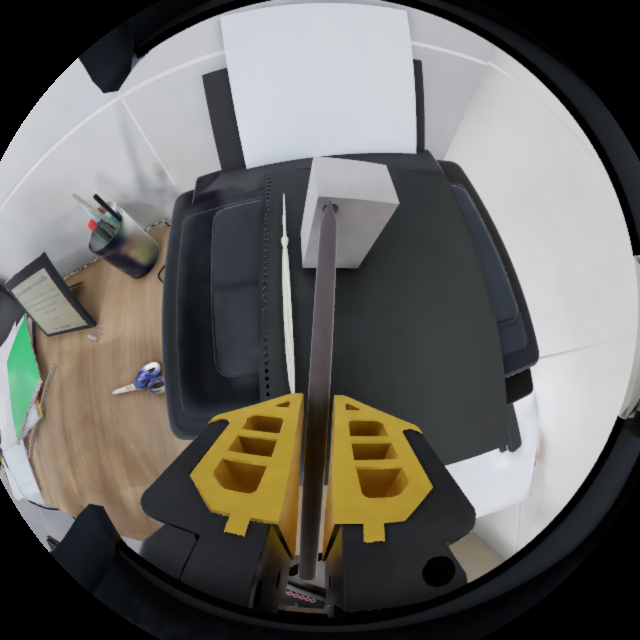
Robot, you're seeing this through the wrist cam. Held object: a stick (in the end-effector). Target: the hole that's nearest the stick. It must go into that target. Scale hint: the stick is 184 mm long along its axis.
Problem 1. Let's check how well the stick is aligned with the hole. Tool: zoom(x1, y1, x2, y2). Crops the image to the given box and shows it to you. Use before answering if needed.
zoom(260, 150, 360, 250)
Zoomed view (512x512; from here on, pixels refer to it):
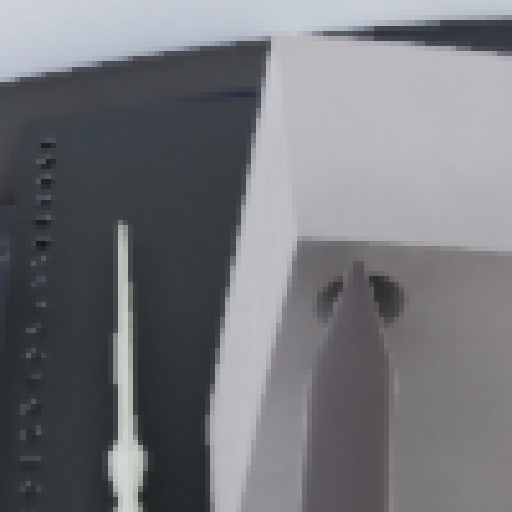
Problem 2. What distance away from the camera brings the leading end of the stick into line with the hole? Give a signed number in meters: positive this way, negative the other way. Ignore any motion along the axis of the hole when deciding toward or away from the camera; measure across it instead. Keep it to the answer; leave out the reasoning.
0.0087
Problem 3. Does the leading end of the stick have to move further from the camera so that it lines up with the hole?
Yes
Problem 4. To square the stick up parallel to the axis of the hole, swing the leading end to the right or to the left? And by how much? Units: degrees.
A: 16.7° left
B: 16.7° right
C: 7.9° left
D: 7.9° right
C
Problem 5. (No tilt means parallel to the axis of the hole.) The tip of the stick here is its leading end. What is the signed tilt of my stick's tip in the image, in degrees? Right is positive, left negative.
7.9°
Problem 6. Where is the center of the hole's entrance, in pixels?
x=360, y=303
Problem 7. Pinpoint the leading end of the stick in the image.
x=357, y=261
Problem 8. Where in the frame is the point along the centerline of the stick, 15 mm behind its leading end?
x=351, y=377
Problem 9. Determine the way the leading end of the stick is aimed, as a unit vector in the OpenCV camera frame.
[0.06, -0.97, 0.25]
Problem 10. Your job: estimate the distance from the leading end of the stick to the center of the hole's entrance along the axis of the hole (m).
0.0016 m
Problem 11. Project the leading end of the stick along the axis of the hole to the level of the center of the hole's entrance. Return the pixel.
x=356, y=250
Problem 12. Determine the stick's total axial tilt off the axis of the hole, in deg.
8.0°
